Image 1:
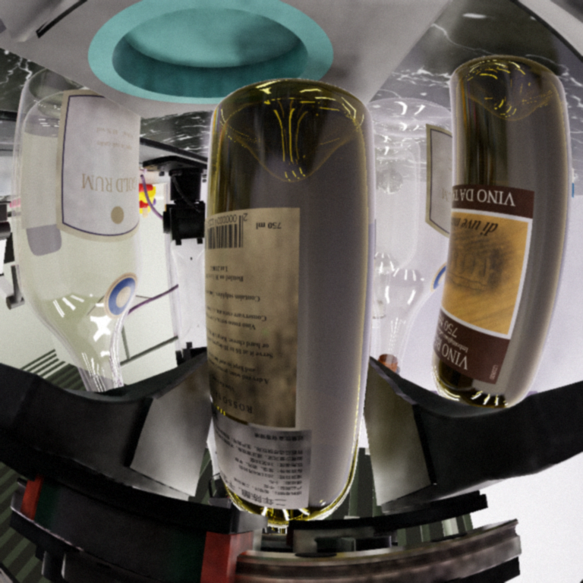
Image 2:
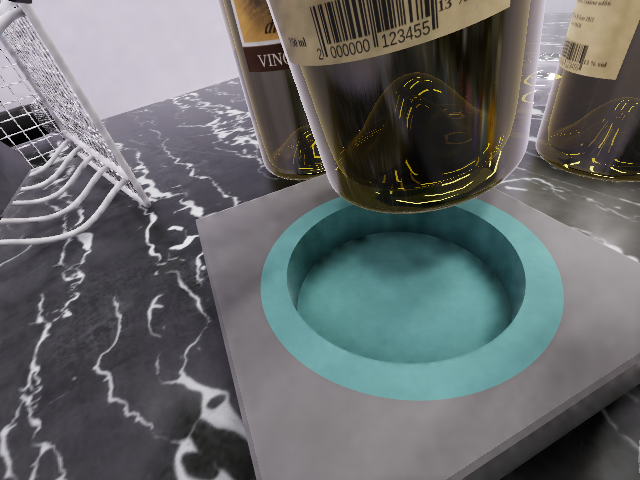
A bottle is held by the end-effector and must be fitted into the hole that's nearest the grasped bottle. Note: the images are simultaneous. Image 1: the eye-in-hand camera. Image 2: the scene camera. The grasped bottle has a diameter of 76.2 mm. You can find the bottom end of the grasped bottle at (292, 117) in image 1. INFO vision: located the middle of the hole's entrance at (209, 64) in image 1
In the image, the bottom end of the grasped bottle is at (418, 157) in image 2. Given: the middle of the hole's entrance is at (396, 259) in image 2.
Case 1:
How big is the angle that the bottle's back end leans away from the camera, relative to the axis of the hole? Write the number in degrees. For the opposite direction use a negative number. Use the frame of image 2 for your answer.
-6
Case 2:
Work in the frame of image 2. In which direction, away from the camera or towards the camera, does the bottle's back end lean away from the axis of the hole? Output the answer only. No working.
Towards
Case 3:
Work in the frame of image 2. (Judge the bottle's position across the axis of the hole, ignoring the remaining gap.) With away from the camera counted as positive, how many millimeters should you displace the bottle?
-46.2 mm
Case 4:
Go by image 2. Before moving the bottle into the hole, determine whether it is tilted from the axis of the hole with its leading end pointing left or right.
Right
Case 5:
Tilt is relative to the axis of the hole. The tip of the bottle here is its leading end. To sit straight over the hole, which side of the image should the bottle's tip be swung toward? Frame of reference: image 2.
Left
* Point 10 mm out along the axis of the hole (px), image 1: (207, 85)
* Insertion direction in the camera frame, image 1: [0.02, -0.96, -0.27]
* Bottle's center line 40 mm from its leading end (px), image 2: (405, 55)
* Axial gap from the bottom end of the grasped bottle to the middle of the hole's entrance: 14.5 mm
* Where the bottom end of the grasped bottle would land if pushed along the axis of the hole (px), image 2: (416, 187)
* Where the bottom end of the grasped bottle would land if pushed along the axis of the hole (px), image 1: (292, 91)
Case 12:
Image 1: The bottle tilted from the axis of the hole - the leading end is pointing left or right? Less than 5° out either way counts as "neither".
neither
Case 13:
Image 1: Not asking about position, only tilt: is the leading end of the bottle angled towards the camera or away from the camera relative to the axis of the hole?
Away
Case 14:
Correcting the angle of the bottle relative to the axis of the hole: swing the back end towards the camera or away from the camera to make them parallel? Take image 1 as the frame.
Away
